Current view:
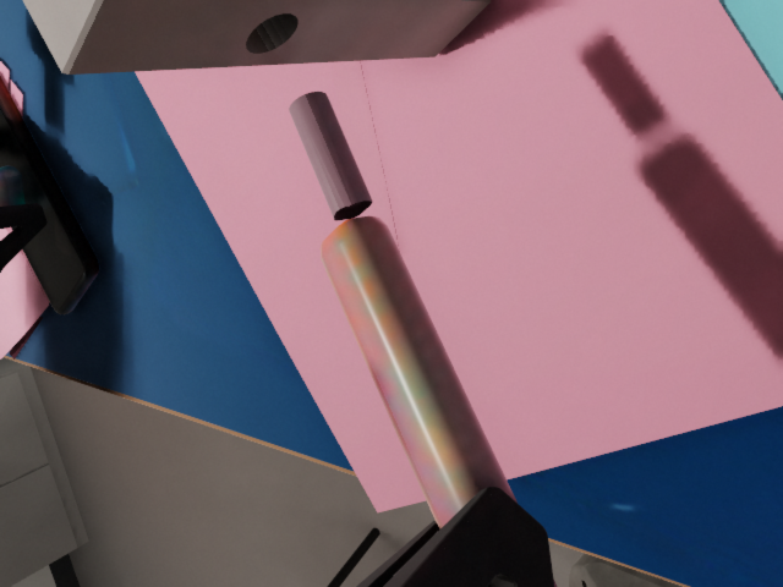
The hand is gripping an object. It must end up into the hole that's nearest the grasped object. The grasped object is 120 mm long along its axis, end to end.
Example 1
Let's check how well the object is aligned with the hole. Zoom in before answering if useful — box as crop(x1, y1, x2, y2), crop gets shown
crop(140, 0, 440, 300)
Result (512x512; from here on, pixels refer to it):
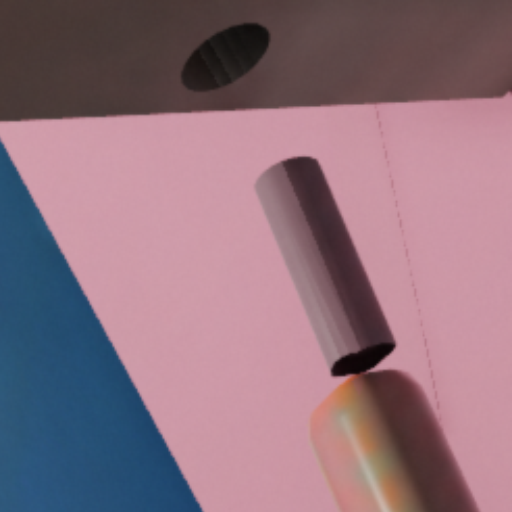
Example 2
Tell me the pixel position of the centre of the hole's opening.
(225, 58)
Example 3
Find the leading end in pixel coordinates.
(286, 176)
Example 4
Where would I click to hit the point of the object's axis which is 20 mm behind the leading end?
(348, 313)
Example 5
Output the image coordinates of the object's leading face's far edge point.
(295, 191)
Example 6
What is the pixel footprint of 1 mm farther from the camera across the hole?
4.1
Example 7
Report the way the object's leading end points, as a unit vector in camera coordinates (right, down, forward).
[-0.40, -0.89, 0.21]
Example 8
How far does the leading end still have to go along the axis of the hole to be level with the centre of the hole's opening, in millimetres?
13.5 mm
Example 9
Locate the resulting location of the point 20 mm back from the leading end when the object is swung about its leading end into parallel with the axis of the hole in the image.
(365, 312)
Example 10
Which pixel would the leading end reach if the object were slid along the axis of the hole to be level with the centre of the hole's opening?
(235, 86)
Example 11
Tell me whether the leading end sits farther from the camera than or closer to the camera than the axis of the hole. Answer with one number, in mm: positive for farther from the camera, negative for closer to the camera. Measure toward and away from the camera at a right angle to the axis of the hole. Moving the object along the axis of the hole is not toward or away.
7.4
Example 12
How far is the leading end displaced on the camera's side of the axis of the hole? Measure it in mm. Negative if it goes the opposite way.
-7.4
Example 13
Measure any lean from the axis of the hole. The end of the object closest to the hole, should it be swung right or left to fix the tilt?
It should be swung left.
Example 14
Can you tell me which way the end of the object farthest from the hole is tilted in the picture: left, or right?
Left
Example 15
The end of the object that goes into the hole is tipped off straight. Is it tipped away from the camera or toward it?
away
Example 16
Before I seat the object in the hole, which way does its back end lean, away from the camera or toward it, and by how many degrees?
Toward the camera, by 7 degrees.
